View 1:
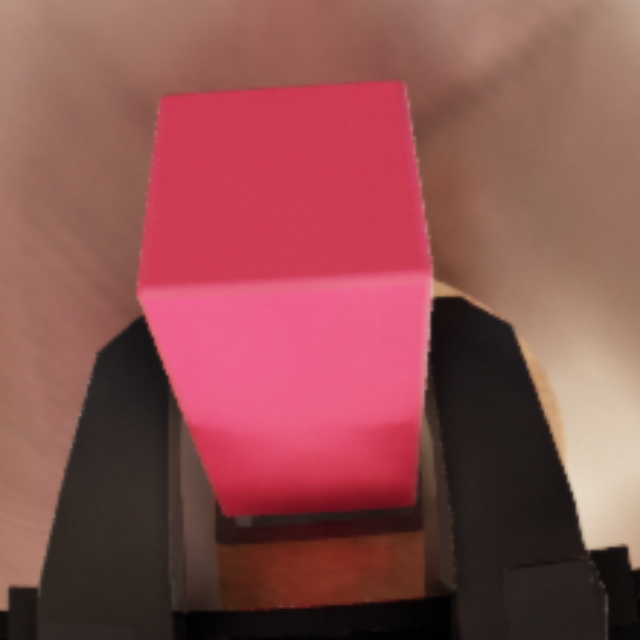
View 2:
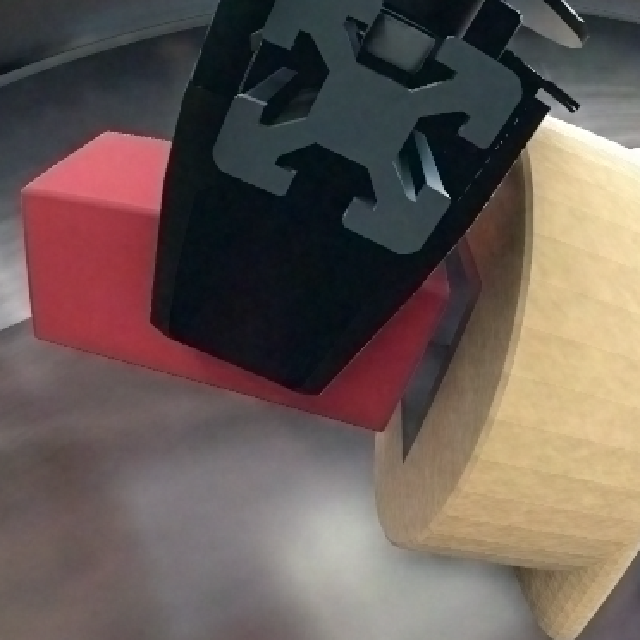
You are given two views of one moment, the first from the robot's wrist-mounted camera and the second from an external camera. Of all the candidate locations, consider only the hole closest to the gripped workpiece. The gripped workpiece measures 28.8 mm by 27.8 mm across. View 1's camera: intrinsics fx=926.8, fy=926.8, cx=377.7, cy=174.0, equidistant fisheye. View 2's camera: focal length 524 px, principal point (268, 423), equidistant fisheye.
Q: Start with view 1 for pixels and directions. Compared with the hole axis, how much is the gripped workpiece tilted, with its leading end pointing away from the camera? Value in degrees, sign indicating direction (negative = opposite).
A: 5

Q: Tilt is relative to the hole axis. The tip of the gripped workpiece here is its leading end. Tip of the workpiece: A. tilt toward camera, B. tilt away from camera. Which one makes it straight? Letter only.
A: A

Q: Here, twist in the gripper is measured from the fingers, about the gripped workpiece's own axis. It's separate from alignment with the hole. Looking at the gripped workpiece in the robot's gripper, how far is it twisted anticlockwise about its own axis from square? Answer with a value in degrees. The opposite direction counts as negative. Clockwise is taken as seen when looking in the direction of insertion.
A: 0

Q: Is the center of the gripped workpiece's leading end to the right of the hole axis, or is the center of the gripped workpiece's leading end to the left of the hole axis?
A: left

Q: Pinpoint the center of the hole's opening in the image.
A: (329, 438)

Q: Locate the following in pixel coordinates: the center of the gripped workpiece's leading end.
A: (315, 433)

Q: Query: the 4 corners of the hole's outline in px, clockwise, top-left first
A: (235, 371), (413, 355), (435, 510), (235, 527)

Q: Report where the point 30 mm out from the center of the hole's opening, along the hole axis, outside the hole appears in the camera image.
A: (312, 324)

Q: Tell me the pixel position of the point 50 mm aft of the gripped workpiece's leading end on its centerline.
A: (288, 236)

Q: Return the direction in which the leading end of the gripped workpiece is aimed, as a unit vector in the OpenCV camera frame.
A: [0.00, 0.67, 0.75]

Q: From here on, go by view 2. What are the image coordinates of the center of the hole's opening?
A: (429, 318)

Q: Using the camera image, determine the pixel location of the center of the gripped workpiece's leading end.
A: (414, 318)

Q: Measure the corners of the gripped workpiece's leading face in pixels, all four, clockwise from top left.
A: (438, 211), (457, 296), (384, 436), (386, 332)

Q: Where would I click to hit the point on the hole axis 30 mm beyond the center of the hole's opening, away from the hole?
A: (252, 282)

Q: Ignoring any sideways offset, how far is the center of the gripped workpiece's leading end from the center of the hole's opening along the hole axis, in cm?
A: 0.3 cm

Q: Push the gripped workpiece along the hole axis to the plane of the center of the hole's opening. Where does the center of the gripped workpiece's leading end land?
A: (431, 322)

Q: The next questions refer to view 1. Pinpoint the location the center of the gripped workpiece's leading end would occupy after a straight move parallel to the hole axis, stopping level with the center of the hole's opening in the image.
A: (317, 442)

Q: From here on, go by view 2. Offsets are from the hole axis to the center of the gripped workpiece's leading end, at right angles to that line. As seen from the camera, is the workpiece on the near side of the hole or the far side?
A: near

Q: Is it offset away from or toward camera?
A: Toward
